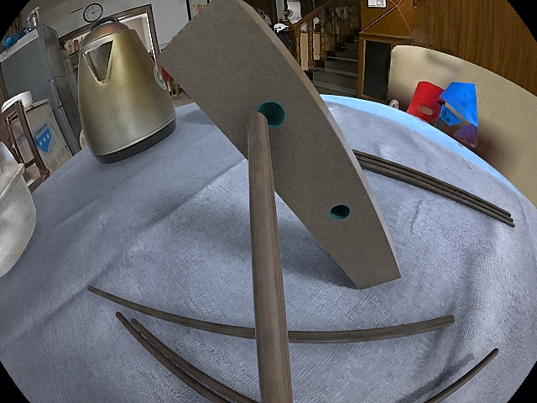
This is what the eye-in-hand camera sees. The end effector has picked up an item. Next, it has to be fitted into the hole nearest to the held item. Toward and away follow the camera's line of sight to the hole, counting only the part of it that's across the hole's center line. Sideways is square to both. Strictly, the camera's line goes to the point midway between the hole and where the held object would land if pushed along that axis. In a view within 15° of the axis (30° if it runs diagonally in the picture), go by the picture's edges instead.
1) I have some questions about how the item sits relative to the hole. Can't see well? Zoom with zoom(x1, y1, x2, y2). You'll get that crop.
zoom(160, 40, 330, 210)
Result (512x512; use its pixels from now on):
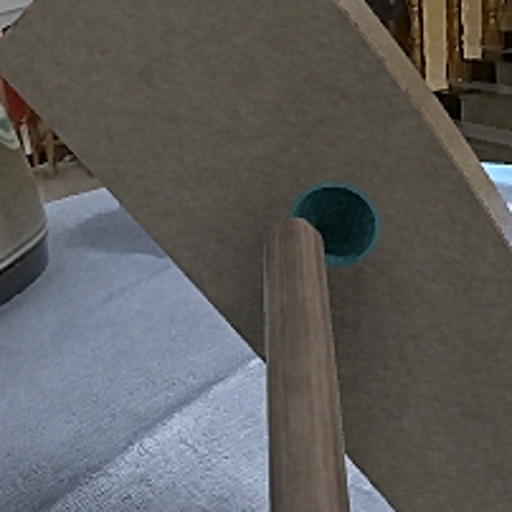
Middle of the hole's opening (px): [334, 225]
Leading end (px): [293, 232]
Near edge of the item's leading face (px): [303, 211]
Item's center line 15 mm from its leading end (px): [301, 381]
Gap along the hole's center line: 3.7 mm
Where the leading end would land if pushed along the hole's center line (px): [300, 217]
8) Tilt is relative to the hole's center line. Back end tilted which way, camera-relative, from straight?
Away from the camera.
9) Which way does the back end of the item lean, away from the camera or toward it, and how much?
Away from the camera, 17 degrees.
